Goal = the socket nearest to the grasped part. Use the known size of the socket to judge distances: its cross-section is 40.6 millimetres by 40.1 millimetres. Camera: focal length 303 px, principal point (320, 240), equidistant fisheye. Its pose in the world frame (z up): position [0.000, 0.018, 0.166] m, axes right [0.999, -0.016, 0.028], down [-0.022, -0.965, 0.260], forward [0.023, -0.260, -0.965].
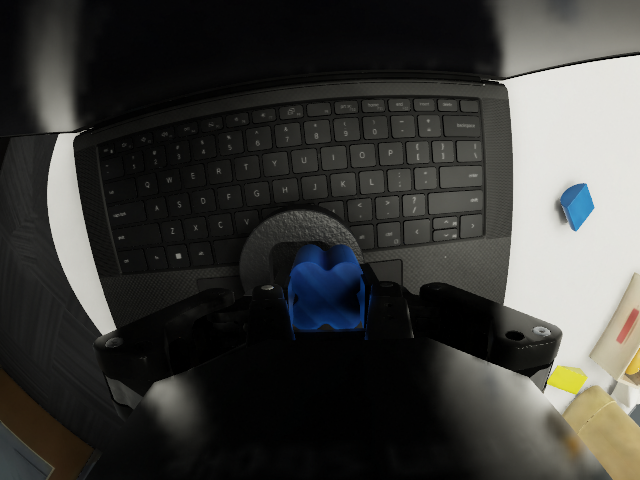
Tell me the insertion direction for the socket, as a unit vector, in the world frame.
[0.00, 0.00, -1.00]

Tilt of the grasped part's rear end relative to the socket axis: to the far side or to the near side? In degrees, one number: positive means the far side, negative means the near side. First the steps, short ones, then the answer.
Leading end at (325, 273)
30 mm back along its center line: (326, 289)
If it were straight, that would be at (327, 294)
The difference has a component of 4.4 px to the near side
At about 1.76 px/mm, that's 4.4 / 1.76 = 2.5 mm
Its rear end leans asin(2.5 / 30) = 5° that way, so its leading end points to the far side
Final answer: -5

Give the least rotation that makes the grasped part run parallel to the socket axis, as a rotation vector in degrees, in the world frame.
[5, 1, 0]

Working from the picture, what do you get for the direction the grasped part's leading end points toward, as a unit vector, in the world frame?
[0.02, -0.08, -1.00]

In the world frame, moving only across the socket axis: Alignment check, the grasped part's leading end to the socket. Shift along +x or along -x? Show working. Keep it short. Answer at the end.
Move right ≈ -14.3 mm, along [1.00, 0.00, 0.00]
Move to the far side ≈ 1.1 mm, along [0.00, -1.00, 0.00]
x: -14.3 × 1.0 + 1.1 × 0.0 = -14.3 mm
Final answer: -x

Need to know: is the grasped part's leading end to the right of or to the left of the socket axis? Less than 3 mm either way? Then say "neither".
right

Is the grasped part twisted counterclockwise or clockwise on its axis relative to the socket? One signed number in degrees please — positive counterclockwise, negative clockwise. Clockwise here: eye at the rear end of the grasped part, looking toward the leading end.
-1

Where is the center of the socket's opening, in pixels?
(301, 273)

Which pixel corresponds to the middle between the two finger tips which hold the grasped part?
(325, 283)

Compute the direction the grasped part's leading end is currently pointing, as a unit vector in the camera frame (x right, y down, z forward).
[0.00, -0.18, 0.98]

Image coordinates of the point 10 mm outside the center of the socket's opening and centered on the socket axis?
(301, 279)

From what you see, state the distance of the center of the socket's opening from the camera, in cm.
18.8 cm

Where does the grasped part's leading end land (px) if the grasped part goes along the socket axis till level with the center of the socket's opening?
(324, 270)
